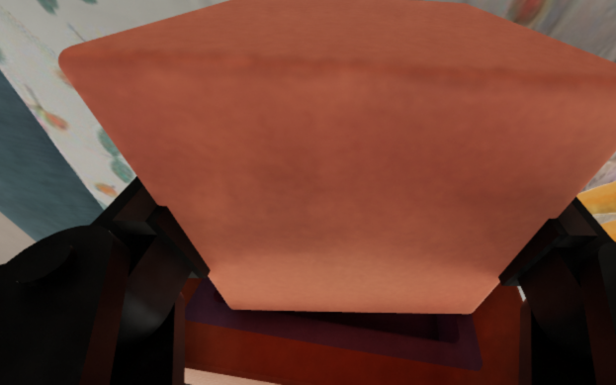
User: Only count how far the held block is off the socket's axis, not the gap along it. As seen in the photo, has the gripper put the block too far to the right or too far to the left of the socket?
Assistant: It has put it too far to the right.

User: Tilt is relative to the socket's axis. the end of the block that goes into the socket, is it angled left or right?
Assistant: right

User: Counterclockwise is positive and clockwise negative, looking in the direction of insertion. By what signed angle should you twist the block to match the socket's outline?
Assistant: -6°

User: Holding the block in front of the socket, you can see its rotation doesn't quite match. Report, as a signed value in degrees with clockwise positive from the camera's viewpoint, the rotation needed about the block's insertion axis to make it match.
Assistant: +6 degrees
